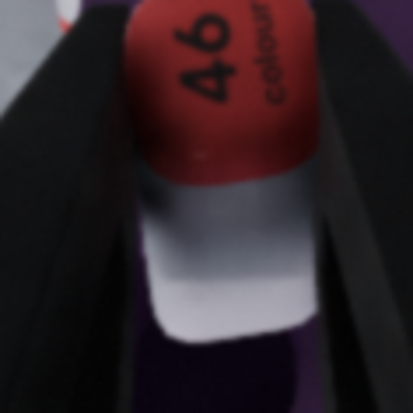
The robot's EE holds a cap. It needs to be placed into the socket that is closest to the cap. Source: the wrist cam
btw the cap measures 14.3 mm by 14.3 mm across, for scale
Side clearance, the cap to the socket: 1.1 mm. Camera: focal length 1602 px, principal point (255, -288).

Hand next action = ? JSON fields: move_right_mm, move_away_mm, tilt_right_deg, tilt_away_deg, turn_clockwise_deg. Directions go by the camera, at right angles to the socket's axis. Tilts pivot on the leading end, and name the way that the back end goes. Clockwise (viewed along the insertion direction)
{"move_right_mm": -2.1, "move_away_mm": -2.5, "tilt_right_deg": 1, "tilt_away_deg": 1, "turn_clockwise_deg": 13}
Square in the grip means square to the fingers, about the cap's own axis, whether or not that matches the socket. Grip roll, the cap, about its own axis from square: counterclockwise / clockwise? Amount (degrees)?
7 degrees counterclockwise
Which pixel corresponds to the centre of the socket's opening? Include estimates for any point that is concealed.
(209, 332)
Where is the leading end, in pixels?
(231, 249)
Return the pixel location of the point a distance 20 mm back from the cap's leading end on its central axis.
(228, 158)
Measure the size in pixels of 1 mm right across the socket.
11.2
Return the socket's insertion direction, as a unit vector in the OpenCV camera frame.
[-0.01, 0.61, 0.79]
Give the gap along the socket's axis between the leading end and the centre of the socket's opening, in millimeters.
14.1
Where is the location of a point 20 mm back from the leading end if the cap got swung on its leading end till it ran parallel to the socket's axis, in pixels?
(231, 155)
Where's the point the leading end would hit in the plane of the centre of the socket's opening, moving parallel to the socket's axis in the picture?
(232, 302)
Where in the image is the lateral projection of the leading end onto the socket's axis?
(207, 280)
